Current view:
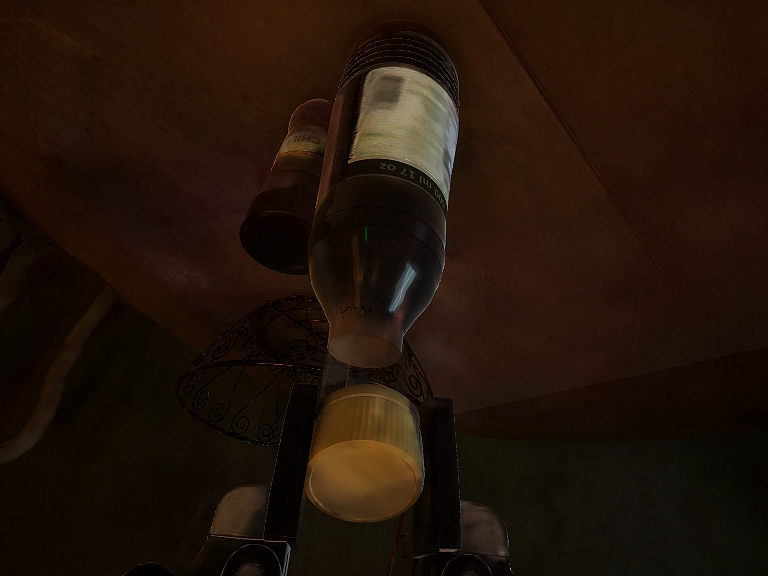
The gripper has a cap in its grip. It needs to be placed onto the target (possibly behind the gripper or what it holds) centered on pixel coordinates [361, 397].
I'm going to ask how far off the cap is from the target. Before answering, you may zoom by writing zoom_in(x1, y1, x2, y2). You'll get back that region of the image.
zoom_in(280, 320, 470, 510)
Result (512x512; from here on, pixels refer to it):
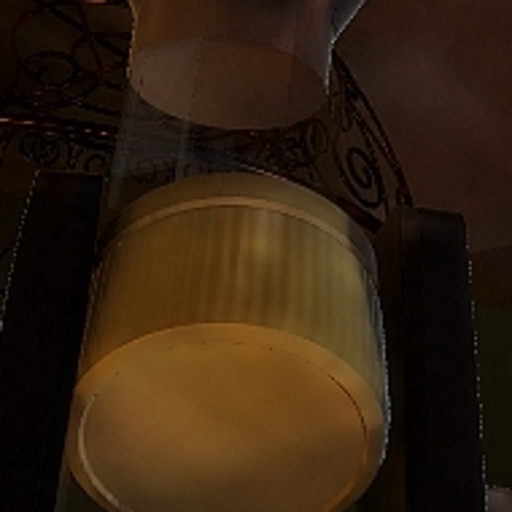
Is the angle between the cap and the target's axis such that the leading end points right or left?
left
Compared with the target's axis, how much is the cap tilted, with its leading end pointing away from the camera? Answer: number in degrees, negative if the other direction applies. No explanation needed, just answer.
27
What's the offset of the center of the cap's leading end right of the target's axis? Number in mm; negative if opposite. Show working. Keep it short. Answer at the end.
Leading end at (233, 289), target at (220, 208)
Gap along the axis ≈ 9.1 mm
Pushed straight on, it lands at (242, 211)
Its miss has a component of 22.1 px right
Scale that way ≈ 8.49 px/mm
Offset = 22.1 / 8.49 = 2.6 mm
=> 2.6
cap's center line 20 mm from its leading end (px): (223, 448)
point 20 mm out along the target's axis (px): (198, 389)
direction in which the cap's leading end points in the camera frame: [0.01, -0.45, 0.89]
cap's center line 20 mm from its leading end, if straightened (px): (211, 488)
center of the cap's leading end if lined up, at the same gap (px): (210, 286)
